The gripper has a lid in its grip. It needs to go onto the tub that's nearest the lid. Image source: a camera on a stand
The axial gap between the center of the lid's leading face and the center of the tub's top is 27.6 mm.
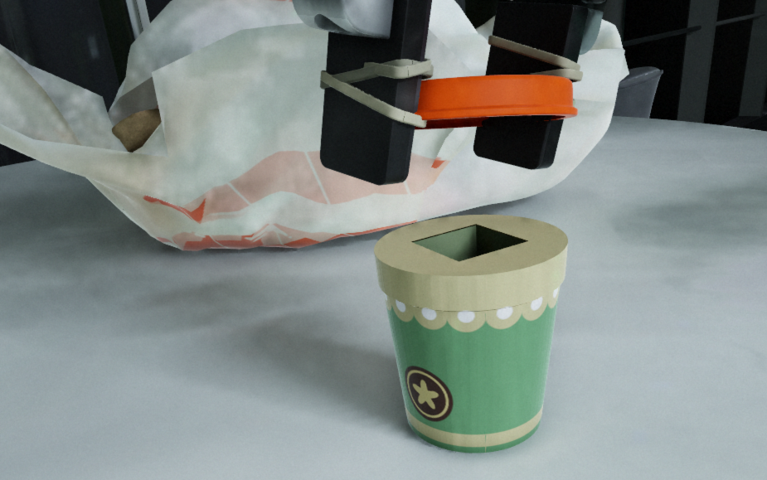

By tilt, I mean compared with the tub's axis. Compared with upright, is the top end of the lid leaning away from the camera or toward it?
away

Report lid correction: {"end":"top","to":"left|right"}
{"end":"top","to":"left"}

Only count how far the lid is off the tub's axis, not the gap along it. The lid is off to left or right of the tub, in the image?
Left

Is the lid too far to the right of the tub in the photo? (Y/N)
N

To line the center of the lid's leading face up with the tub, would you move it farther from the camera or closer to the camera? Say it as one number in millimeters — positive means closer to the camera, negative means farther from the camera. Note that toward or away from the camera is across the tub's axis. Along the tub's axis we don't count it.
3.0

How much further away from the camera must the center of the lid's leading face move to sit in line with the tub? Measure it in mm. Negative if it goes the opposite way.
-3.0
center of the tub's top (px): [468, 241]
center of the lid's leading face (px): [458, 123]
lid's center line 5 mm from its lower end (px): [458, 100]
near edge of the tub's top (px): [469, 276]
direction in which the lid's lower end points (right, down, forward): [0.05, 0.97, 0.26]
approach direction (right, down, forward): [0.10, 0.90, 0.42]
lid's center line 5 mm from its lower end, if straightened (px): [458, 100]
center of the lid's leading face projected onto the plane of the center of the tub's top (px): [462, 237]
